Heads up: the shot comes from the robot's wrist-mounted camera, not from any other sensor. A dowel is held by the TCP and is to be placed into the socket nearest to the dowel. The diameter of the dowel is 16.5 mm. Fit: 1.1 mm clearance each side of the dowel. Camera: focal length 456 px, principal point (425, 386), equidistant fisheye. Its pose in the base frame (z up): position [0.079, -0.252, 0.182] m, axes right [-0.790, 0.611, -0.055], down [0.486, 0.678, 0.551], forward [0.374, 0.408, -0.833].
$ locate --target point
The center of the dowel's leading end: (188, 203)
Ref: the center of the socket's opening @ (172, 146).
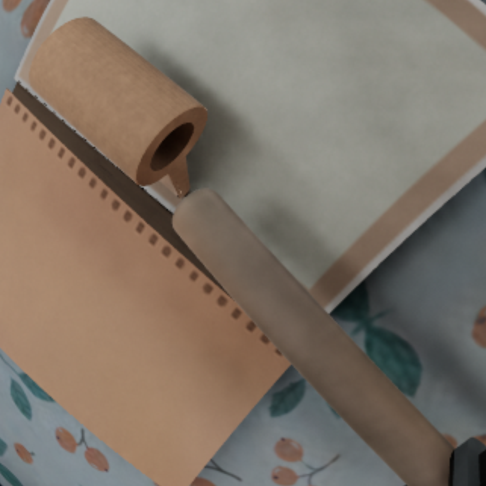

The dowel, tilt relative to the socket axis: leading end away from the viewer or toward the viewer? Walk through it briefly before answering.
If it were straight, the dowel would be seen about 73° from end-on
It's seen about 59° from end-on
Its rear end leans 73 - 59 = 14° toward the viewer, so its leading end points away from the viewer
Final answer: away
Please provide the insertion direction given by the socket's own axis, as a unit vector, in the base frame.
[0.13, -0.99, 0.00]
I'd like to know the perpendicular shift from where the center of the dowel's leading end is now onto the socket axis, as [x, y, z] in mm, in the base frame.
[-6.4, -0.8, -8.3]
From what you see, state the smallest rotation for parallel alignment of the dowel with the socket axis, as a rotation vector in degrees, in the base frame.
[-16, -2, -1]
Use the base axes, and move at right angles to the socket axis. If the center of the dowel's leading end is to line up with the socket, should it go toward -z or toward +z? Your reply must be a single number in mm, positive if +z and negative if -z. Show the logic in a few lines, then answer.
Move toward the bottom of the picture ≈ -9.5 mm, along [0.88, 0.11, 0.45]
Move away from the viewer ≈ 4.5 mm, along [0.45, 0.06, -0.89]
z: -9.5 × 0.45 + 4.5 × -0.89 = -8.3 mm
Final answer: -8.3
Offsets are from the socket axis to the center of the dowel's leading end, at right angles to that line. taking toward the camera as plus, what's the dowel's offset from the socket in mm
+4.5 mm
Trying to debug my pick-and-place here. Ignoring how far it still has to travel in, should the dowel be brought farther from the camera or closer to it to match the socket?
Farther
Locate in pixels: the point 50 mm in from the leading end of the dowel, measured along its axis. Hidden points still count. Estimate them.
(294, 322)
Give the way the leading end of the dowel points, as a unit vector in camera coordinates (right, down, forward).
[-0.68, -0.73, -0.10]
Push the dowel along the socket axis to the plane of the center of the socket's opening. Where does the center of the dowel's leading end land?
(147, 167)
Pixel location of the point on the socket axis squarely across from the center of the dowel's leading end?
(212, 181)
